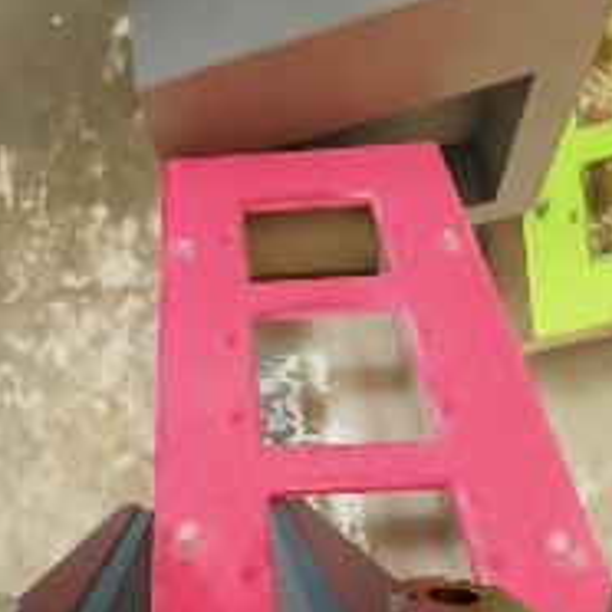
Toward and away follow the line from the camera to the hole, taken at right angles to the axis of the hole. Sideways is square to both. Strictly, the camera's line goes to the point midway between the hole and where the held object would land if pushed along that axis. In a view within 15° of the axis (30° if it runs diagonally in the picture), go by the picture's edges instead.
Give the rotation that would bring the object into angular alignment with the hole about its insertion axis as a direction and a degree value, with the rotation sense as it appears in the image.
anticlockwise 11 deg

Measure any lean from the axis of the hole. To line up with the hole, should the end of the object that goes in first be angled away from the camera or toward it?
toward

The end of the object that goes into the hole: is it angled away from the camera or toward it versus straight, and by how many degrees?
Away from the camera, 12°

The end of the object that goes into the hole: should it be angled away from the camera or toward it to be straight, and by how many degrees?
Toward the camera, 12°

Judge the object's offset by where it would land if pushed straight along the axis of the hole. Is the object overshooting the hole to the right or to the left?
left
